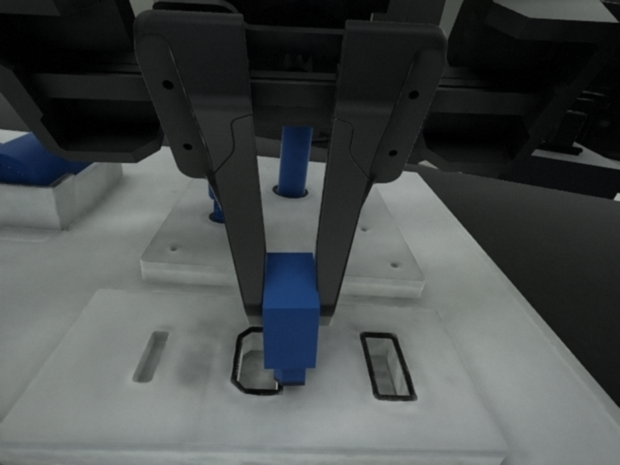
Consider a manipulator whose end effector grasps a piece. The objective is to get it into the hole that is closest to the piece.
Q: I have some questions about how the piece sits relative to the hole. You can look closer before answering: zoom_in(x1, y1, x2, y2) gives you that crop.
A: zoom_in(180, 215, 430, 465)
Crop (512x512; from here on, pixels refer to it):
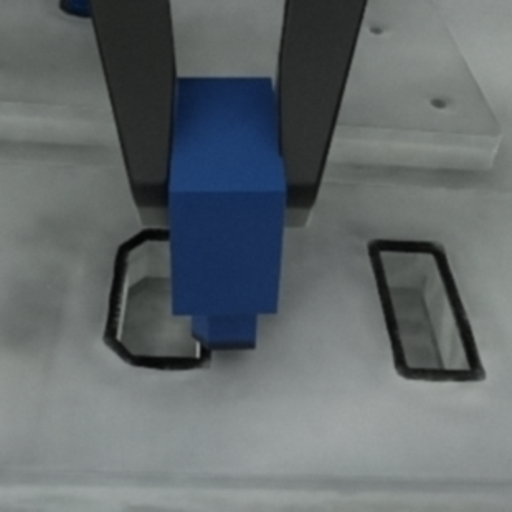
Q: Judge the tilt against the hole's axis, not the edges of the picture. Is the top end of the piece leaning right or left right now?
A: Left
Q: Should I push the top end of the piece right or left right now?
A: Right
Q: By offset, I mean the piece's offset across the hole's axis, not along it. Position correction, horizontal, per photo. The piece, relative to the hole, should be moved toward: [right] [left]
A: Left
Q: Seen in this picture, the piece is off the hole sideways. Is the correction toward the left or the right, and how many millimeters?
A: Toward the left, 8.0 mm
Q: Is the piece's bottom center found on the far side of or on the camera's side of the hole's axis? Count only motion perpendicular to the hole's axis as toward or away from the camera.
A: camera's side
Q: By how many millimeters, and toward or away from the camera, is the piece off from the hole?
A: 4.2 mm toward the camera.
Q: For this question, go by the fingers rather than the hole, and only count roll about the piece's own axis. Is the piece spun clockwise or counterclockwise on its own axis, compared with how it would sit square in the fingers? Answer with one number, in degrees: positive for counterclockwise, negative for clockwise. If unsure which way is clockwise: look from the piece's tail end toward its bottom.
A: 1
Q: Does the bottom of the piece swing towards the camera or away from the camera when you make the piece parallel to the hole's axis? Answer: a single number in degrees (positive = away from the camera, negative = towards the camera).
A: 1
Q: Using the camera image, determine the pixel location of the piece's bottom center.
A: (222, 294)
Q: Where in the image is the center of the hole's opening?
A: (162, 291)
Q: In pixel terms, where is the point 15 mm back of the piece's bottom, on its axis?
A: (224, 207)
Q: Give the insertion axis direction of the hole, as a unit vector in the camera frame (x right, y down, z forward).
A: [-0.12, 0.86, 0.50]
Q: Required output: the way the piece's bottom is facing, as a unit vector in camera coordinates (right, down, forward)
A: [-0.04, 0.87, 0.49]
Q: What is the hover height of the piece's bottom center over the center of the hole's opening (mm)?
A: 5.4
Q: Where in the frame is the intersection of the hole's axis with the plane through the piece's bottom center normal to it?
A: (164, 264)
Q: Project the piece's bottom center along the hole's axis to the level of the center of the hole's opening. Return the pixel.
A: (218, 322)
